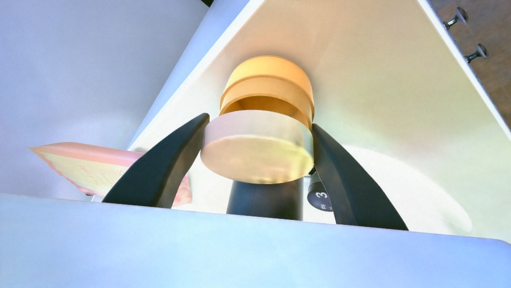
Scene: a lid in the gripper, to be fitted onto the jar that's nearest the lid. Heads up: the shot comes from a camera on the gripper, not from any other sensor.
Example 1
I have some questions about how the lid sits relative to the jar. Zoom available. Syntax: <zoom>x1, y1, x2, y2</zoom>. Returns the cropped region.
<zoom>180, 50, 350, 220</zoom>
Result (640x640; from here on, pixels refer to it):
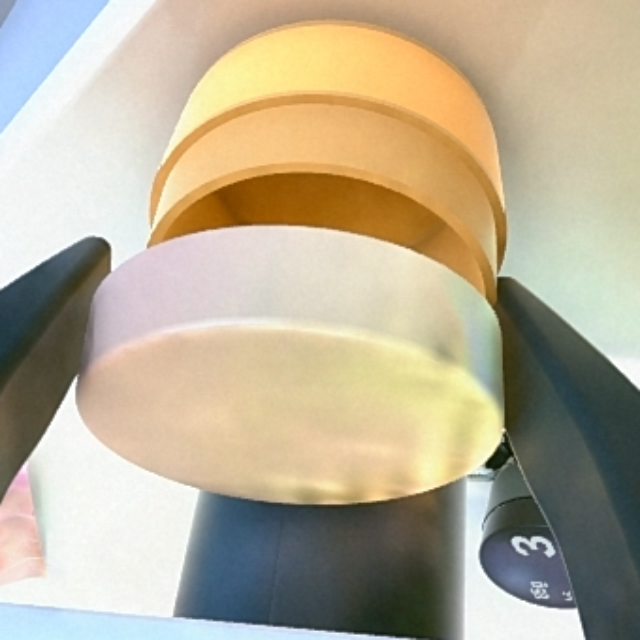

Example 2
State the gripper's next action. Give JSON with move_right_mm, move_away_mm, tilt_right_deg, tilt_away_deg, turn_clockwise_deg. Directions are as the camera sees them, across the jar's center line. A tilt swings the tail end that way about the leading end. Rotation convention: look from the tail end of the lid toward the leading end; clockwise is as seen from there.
{"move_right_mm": 2.9, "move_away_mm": 0.5, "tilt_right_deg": -4, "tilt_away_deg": -10, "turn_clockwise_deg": 0}
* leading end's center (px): (294, 343)
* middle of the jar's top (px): (316, 299)
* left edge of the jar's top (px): (141, 274)
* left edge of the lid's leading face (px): (91, 325)
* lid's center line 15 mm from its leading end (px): (288, 420)
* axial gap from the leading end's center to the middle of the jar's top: 11.7 mm
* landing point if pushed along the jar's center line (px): (301, 295)
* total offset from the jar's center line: 3.0 mm
